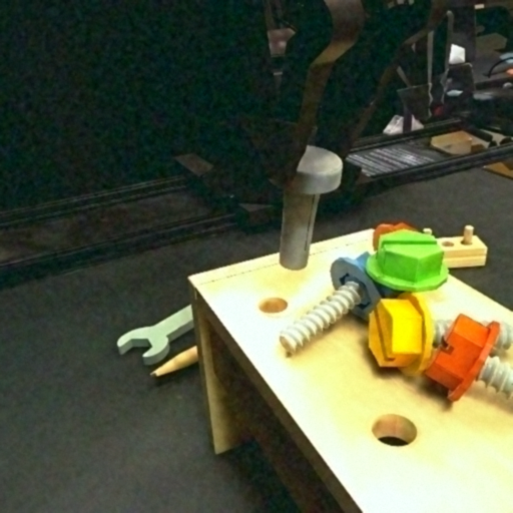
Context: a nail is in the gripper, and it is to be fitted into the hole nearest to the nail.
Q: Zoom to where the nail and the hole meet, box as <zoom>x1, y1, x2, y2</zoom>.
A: <zoom>190, 150, 380, 340</zoom>
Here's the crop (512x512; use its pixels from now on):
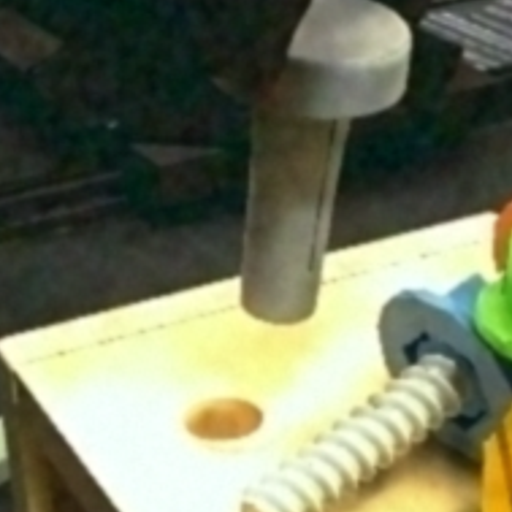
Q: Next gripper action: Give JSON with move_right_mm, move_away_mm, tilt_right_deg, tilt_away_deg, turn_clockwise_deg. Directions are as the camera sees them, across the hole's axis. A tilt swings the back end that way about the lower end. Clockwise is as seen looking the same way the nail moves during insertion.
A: {"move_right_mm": -11.0, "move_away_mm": -1.5, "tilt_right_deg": -7, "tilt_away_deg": 6, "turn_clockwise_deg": 0}
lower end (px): [277, 303]
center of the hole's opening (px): [222, 418]
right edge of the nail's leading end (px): [316, 306]
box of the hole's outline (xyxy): [181, 397, 263, 440]
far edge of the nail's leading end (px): [276, 283]
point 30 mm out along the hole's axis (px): [215, 275]
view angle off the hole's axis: 58 deg
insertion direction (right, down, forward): [0.06, 0.89, 0.45]
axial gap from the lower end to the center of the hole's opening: 23.0 mm
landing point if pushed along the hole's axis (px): [281, 411]
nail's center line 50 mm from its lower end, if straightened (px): [269, 37]
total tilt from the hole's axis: 9 deg
